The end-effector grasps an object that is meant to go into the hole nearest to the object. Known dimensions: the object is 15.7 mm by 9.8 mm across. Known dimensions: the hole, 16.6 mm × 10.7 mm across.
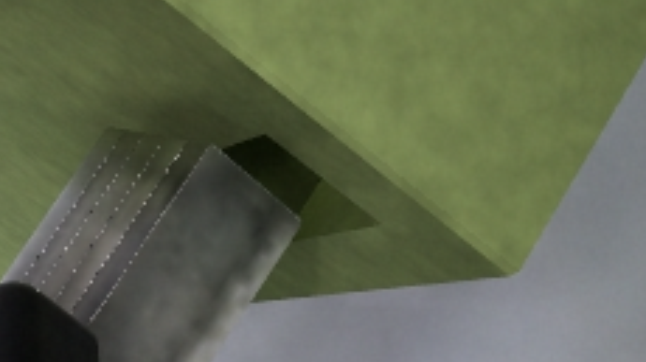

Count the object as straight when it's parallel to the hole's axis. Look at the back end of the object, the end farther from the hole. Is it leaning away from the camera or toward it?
Away

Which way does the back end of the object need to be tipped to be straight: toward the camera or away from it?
The back end needs to be tipped toward the camera.

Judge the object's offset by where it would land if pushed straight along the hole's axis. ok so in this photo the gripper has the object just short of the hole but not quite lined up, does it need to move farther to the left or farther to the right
farther to the right

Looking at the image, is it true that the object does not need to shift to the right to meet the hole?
No
